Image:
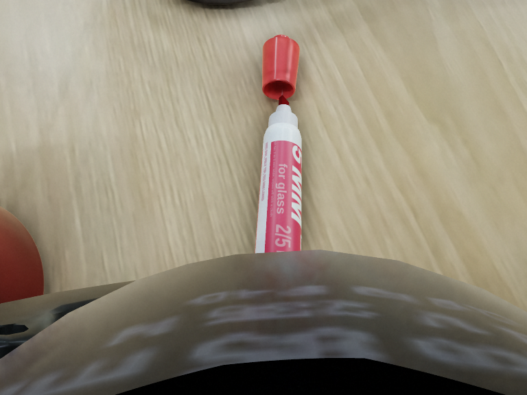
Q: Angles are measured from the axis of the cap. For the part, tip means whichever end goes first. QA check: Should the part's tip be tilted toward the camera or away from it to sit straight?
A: The tip should be tilted 6° toward the camera.

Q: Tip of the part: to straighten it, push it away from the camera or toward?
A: Toward

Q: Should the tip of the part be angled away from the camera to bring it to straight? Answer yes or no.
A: no

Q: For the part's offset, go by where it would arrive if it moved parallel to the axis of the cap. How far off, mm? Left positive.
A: -2.1 mm

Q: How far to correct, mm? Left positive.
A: 2.1 mm

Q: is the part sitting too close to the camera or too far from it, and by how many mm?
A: too far from the camera, 2.8 mm

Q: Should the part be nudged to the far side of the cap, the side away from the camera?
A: No
